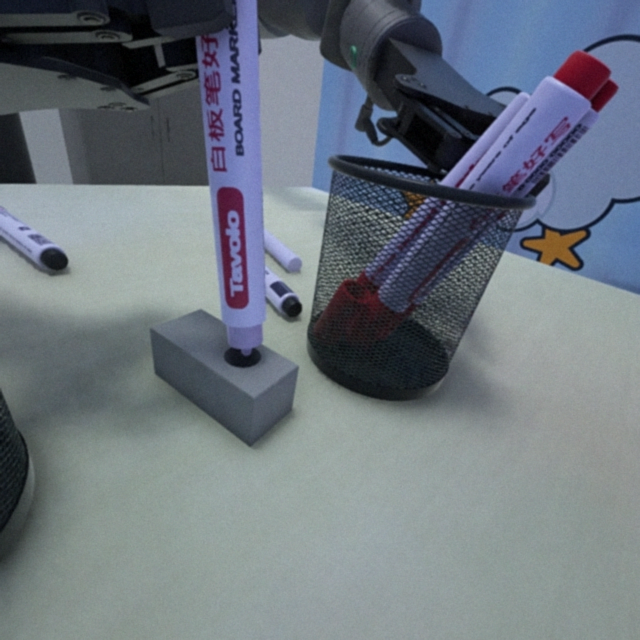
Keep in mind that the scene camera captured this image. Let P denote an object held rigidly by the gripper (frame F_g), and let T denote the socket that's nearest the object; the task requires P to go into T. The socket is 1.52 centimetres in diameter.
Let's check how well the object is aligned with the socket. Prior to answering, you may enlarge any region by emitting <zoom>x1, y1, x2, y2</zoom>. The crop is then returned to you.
<zoom>150, 260, 320, 430</zoom>
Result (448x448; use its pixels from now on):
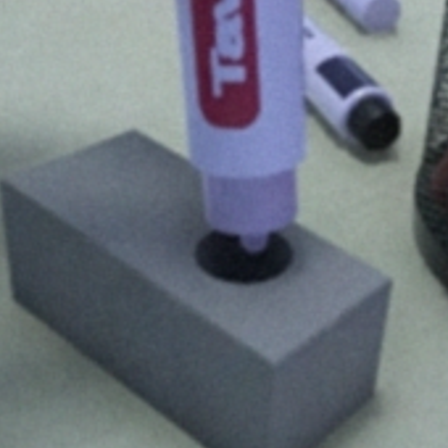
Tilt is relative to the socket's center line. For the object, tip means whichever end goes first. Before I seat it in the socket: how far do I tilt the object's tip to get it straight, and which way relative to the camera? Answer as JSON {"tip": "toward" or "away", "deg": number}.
{"tip": "away", "deg": 7}
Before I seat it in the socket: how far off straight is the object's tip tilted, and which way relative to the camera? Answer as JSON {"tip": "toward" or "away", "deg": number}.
{"tip": "toward", "deg": 7}
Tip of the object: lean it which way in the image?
Left
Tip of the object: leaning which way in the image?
Right
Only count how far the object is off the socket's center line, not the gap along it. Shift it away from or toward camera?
Away
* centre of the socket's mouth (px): (244, 253)
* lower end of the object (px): (254, 250)
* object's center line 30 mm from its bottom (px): (243, 66)
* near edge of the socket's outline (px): (242, 284)
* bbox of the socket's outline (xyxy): [194, 224, 293, 283]
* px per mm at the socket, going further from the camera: 3.9
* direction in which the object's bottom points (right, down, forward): [-0.04, 0.91, 0.41]
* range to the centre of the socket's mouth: 14.1 cm
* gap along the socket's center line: 1 mm
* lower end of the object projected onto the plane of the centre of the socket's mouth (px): (254, 257)
